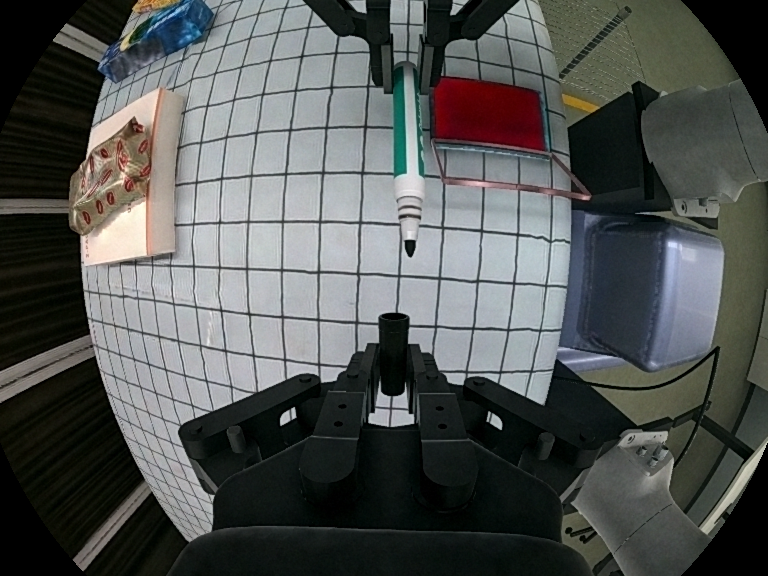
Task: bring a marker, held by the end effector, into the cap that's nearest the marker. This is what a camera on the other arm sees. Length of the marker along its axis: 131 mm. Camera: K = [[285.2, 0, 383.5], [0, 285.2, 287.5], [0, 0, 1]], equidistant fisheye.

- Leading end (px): (410, 257)
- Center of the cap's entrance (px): (393, 316)
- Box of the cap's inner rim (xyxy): [381, 313, 406, 319]
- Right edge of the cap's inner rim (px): (406, 316)
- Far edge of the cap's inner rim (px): (394, 313)
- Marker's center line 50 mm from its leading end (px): (408, 166)
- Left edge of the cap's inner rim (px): (381, 316)
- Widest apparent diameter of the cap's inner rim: 25 px
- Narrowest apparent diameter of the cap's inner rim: 7 px
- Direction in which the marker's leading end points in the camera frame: [-0.01, 0.99, -0.11]
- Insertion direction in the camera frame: [0.00, 0.98, 0.18]
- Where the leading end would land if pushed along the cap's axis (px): (408, 318)
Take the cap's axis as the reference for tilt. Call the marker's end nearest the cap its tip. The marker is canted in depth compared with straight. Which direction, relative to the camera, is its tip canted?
Toward the camera
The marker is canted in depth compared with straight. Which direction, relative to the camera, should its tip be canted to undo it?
Away from the camera
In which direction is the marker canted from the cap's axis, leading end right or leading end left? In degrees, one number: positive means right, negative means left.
1
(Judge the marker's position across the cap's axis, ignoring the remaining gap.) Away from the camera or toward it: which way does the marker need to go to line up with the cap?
away
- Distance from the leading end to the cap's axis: 8.3 mm
